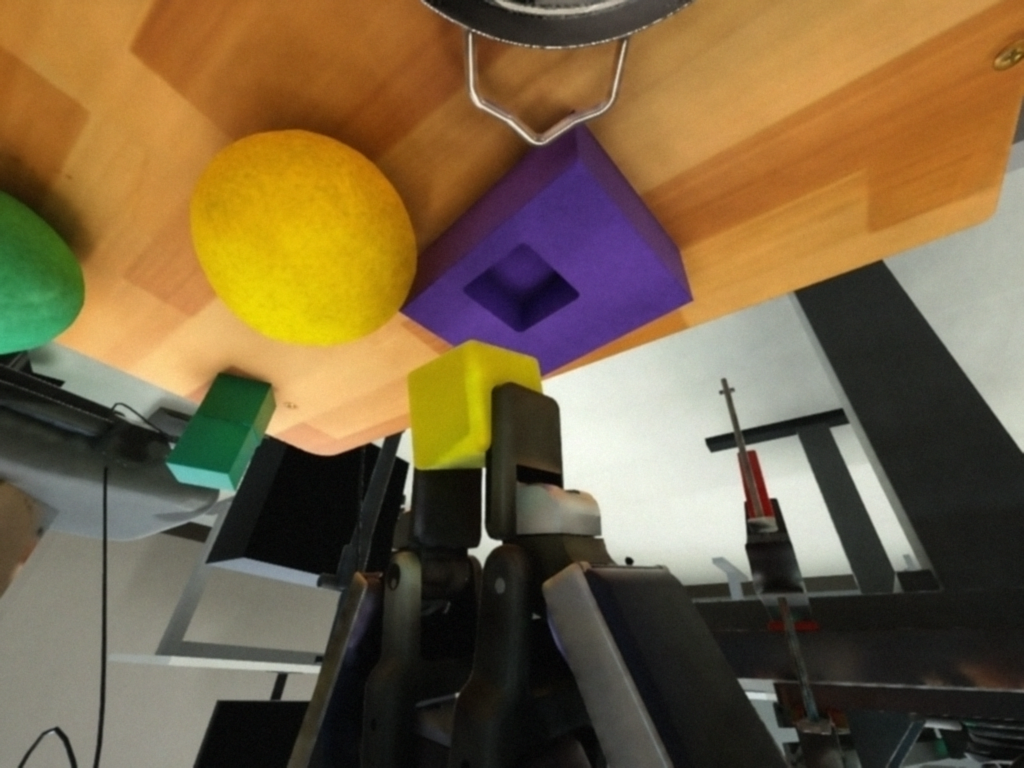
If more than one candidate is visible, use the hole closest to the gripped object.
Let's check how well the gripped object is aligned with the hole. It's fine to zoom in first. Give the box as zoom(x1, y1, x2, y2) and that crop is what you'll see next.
zoom(270, 120, 680, 530)
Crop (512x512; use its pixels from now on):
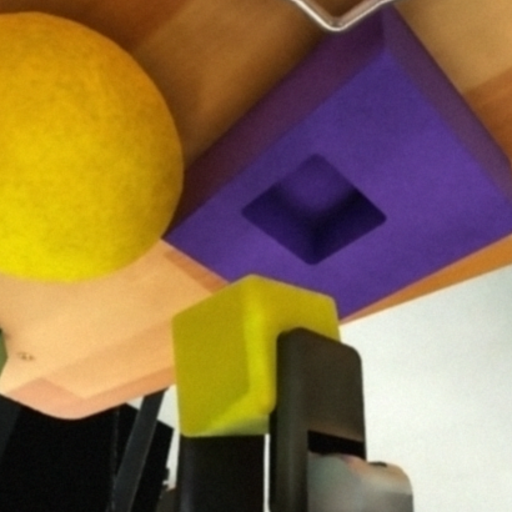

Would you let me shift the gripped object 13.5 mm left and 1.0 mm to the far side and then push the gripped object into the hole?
Not yet. That move goes the wrong way. Tilt the gripped object's back end 12.5° left and 17.2° to the near side, pivoting on its leading end. Shift the gripped object 13.5 mm right and 1.0 mm to the far side. Then push it straight in.

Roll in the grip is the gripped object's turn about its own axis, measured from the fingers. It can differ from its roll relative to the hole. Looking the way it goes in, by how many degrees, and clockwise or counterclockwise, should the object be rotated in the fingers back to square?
It should be rotated 3.8° counterclockwise back to square.
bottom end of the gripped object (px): [253, 304]
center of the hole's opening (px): [313, 215]
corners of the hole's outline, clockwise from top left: [237, 212], [316, 150], [390, 219], [311, 267]
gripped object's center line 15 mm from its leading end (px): [260, 364]
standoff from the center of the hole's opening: 34.0 mm
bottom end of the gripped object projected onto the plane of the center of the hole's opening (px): [265, 208]
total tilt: 21.2°
